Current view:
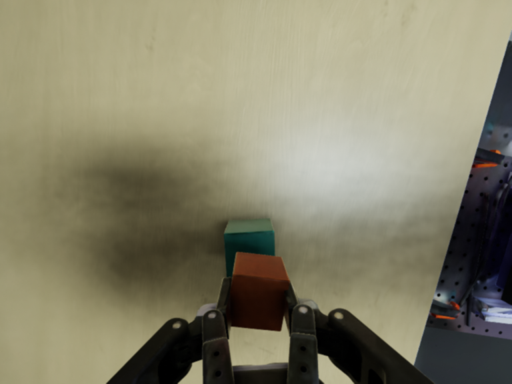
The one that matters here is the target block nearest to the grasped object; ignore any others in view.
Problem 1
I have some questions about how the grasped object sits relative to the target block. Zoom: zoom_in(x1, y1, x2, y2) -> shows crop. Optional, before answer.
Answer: zoom_in(190, 190, 320, 320)
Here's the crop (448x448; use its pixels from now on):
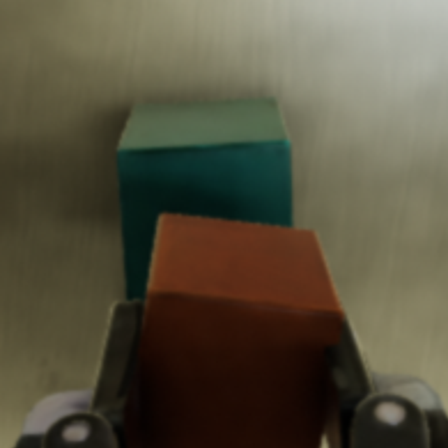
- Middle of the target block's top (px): (207, 227)
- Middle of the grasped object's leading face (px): (227, 293)
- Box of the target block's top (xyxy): [114, 140, 297, 311]
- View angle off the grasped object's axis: 28°
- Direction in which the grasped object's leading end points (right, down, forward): [-0.03, -0.12, 0.99]
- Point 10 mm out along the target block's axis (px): (207, 242)
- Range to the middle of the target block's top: 23.0 cm
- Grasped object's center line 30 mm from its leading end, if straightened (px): (231, 367)
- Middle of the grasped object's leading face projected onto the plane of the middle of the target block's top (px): (225, 236)

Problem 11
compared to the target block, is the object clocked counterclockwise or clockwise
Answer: clockwise

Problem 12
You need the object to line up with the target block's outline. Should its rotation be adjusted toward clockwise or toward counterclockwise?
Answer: It should be adjusted toward counterclockwise.

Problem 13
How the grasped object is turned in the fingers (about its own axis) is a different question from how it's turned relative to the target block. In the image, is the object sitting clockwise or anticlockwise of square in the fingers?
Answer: clockwise

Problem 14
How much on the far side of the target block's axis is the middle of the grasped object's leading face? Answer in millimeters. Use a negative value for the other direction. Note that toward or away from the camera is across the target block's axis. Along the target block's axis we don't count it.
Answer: +2.9

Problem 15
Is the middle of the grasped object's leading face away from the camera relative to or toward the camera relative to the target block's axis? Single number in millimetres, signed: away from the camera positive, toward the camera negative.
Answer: +2.9
